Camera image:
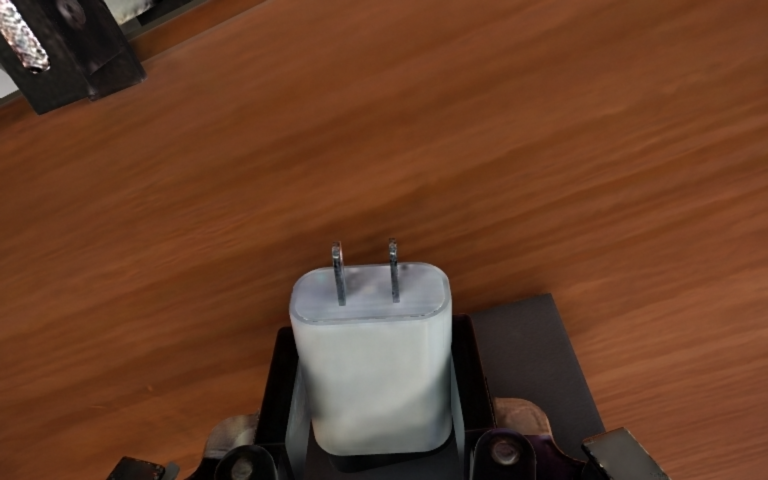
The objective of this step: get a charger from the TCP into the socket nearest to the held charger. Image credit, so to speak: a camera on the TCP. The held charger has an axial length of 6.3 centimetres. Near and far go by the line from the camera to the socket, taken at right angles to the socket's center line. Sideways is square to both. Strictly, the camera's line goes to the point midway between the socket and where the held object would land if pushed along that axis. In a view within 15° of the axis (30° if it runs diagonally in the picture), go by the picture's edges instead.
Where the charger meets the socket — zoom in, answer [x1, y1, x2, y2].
[120, 100, 500, 480]
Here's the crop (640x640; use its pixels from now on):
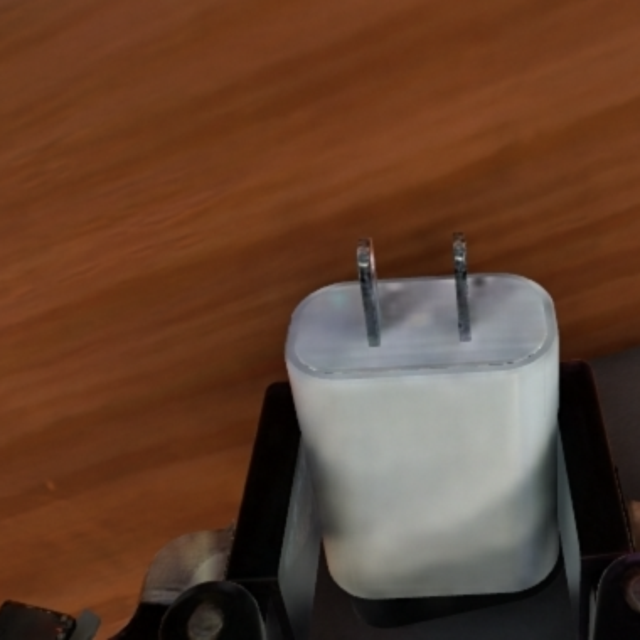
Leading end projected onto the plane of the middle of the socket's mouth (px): [457, 566]
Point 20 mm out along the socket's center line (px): [418, 479]
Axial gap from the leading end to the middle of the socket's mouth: 7.7 mm
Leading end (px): [443, 539]
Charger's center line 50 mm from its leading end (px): [419, 307]
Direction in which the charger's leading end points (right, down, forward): [0.07, 0.83, 0.55]

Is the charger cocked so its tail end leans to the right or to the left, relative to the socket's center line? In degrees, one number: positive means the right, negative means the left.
14.2

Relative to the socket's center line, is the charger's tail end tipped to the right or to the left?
Right
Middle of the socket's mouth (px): [456, 553]
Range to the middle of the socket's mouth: 18.0 cm

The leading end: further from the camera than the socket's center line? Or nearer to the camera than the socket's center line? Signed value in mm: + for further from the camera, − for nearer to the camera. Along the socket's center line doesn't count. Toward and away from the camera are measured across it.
-2.7

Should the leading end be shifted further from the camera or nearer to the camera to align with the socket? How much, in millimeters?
Further, 2.7 mm
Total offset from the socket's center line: 2.8 mm
